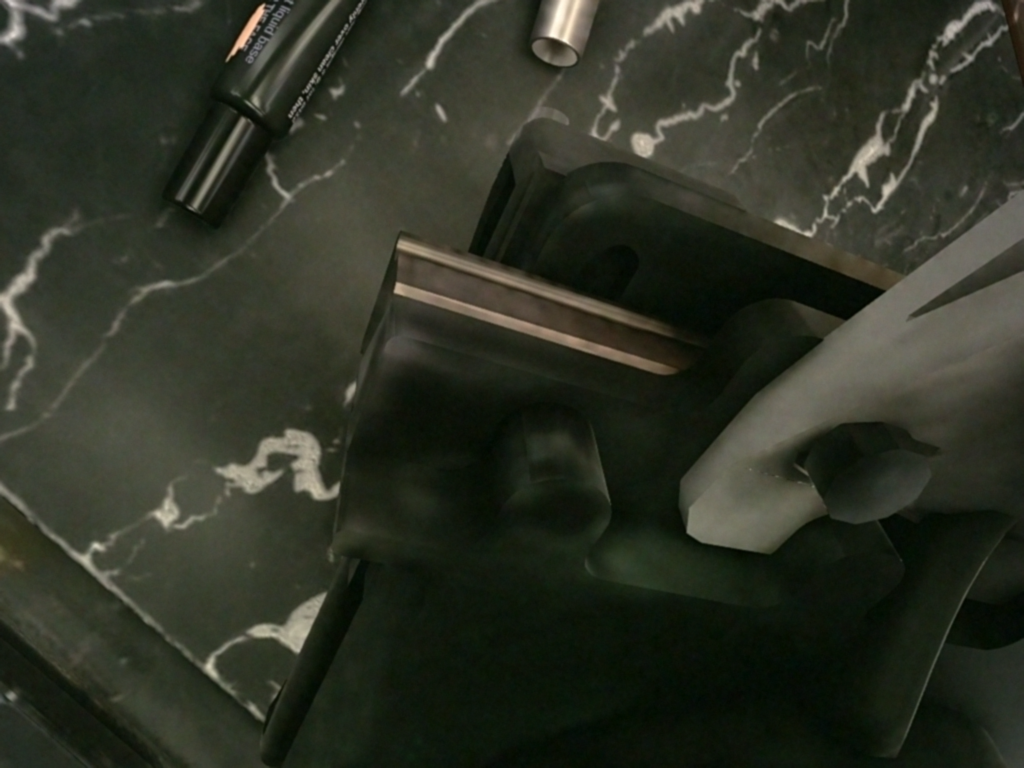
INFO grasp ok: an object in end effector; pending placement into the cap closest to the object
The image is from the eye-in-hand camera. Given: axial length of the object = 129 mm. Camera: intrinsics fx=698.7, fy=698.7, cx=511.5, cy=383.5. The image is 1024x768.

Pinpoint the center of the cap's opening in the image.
(554, 53)

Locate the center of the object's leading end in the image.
(548, 118)

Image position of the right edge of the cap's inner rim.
(576, 60)

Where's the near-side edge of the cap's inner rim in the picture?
(557, 41)

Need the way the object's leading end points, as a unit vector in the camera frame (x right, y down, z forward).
[0.23, -0.96, 0.13]

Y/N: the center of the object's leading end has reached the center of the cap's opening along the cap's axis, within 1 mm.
No

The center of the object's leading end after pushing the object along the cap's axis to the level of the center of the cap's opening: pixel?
(567, 56)

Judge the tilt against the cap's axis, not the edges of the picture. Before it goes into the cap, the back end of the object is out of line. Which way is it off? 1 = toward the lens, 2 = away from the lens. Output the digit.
1

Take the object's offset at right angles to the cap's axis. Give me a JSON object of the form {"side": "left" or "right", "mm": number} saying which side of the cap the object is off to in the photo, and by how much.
{"side": "right", "mm": 3.5}

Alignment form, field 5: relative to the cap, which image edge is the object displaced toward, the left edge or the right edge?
Right edge

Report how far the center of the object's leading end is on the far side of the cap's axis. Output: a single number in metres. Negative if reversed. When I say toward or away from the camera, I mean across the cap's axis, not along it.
-0.0004
